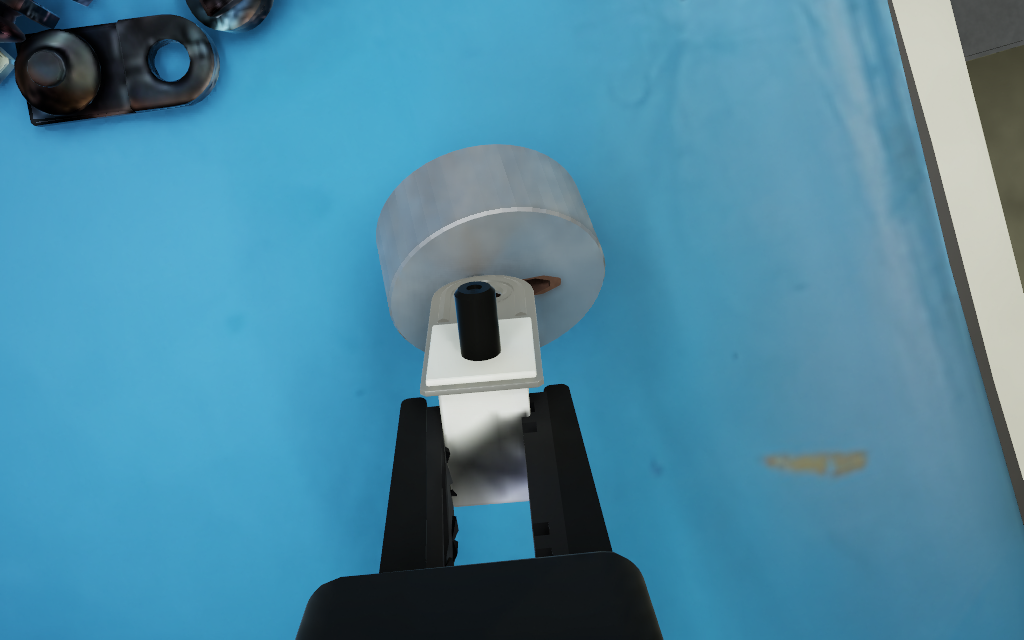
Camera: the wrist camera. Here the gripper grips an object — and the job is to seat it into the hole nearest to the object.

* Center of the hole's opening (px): x=499, y=292
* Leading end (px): x=483, y=277
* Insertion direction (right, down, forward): [-0.22, -0.74, 0.63]
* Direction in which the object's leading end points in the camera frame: [-0.02, -0.41, 0.91]
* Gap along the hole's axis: 1 mm
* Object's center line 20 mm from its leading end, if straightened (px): x=508, y=366
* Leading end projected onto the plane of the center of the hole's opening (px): x=482, y=275
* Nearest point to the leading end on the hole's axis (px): x=500, y=295
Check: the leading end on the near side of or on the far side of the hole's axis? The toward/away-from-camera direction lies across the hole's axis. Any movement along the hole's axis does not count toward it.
Near side
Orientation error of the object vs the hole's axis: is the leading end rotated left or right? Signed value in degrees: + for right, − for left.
5.9
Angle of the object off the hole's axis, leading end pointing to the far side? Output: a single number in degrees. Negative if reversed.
26.9
